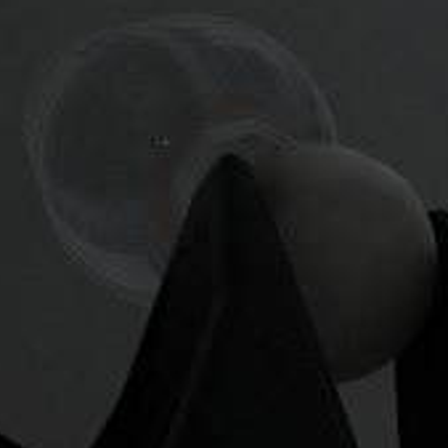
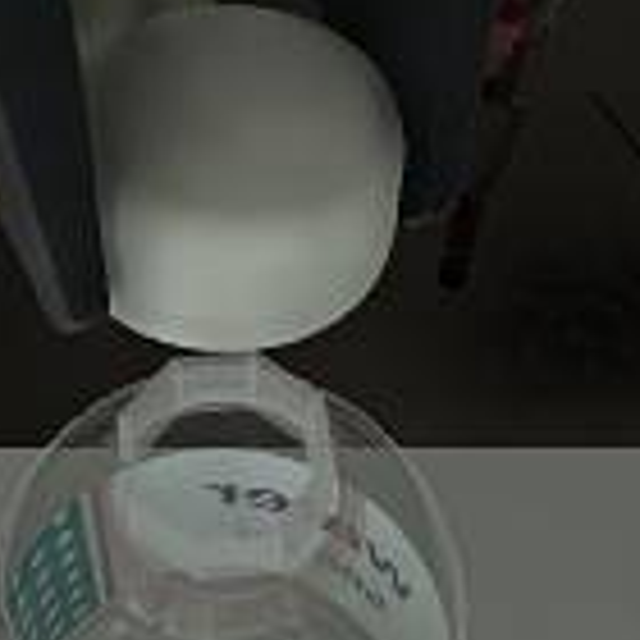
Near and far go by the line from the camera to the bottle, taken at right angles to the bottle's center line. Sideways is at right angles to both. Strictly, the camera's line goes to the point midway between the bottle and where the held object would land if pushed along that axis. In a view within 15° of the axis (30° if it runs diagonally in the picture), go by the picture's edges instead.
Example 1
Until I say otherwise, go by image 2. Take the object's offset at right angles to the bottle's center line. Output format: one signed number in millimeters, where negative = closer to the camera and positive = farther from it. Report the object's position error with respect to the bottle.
3.4
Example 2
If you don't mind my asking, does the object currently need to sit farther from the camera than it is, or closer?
closer
